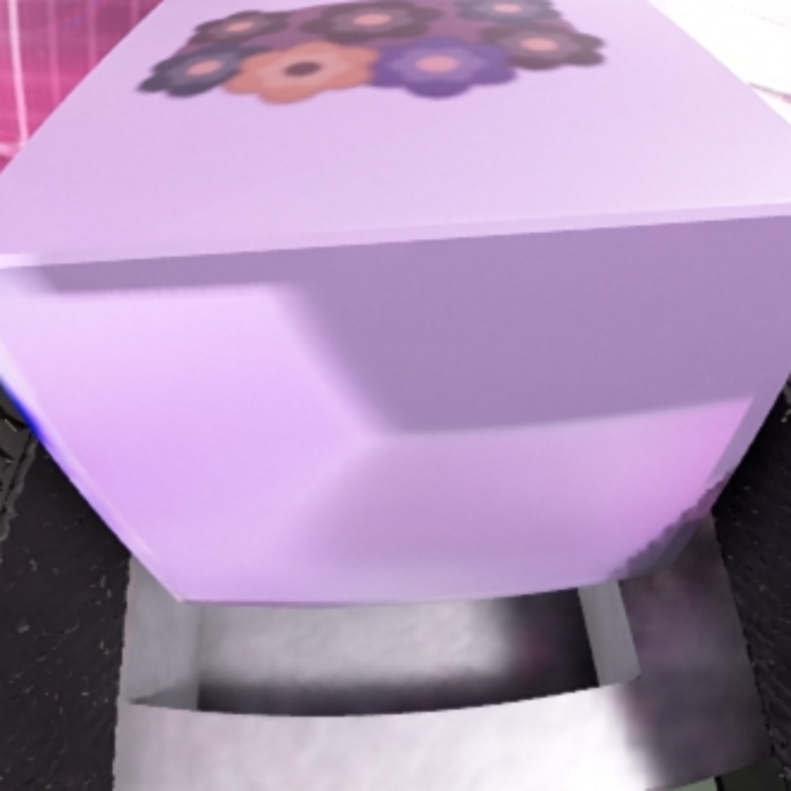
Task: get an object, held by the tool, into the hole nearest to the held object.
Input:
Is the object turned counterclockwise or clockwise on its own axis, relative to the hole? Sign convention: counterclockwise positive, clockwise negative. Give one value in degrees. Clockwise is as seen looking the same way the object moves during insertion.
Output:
-1
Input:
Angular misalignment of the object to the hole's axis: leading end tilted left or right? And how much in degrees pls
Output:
Left, 1°
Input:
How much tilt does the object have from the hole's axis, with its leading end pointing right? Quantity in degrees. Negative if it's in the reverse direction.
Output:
-1
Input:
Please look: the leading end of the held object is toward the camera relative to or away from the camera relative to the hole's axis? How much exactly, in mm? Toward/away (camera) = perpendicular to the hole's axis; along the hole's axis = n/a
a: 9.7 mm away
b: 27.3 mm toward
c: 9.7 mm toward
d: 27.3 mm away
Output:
a
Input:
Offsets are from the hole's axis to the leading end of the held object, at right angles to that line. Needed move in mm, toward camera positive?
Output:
9.7 mm
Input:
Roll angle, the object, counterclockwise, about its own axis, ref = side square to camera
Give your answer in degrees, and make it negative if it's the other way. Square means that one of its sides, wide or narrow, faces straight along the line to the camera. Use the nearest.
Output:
-2
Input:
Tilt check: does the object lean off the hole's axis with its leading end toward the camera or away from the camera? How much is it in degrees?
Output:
Away, 2°
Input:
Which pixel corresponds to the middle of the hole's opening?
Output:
(364, 502)
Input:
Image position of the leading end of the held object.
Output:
(411, 415)
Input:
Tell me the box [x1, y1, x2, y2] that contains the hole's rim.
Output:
[123, 329, 642, 702]
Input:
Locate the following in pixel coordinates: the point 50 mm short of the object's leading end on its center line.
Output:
(387, 132)
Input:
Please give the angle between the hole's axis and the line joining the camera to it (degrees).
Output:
30°
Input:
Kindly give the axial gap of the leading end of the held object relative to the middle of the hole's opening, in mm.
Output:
7.9 mm
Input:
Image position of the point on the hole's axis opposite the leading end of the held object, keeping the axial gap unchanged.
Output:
(356, 477)
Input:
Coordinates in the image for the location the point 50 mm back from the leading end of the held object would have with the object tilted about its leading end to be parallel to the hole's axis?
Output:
(376, 128)
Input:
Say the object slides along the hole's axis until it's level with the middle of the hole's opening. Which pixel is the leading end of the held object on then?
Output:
(415, 443)
